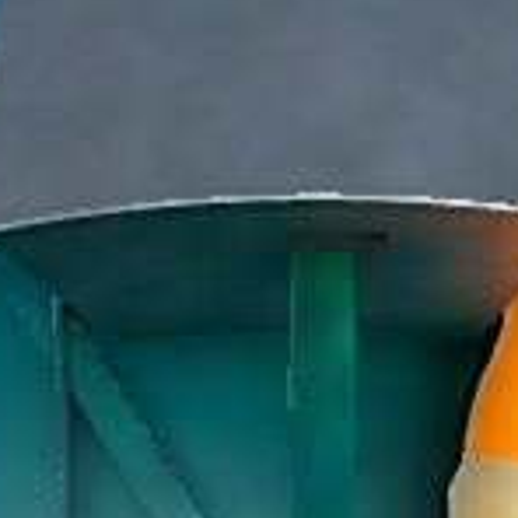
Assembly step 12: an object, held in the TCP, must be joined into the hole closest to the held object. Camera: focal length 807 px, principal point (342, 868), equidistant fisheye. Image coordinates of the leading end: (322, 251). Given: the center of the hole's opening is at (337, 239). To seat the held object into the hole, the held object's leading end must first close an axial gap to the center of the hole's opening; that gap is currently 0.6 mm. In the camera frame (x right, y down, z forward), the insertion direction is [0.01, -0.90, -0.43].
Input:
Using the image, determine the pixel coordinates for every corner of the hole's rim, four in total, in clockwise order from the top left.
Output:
(281, 231), (393, 232), (388, 249), (284, 248)
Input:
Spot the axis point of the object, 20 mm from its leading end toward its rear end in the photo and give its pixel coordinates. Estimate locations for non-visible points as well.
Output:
(322, 390)
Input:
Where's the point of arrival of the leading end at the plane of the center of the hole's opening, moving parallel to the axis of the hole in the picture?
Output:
(322, 248)
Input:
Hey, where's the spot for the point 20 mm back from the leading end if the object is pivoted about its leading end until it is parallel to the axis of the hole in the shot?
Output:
(321, 392)
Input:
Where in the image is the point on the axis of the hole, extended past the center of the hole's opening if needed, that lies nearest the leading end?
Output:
(336, 243)
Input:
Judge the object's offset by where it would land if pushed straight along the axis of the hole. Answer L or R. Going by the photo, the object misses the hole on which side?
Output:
L
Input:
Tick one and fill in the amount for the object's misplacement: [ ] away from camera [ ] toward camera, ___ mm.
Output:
Away from camera, 4 mm
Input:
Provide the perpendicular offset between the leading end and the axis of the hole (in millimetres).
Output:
4 mm
